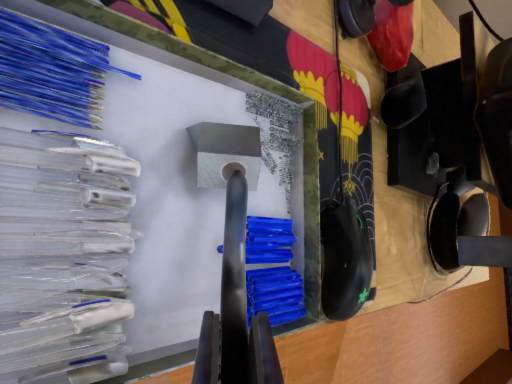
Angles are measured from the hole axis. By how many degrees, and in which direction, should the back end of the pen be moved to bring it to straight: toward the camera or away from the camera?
9°, toward the camera
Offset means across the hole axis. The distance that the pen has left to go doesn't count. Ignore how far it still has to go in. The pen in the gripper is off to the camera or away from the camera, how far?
To the camera, 6.9 mm.
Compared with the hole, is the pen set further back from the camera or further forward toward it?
Further forward
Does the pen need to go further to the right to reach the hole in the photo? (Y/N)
N
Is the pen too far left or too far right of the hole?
right
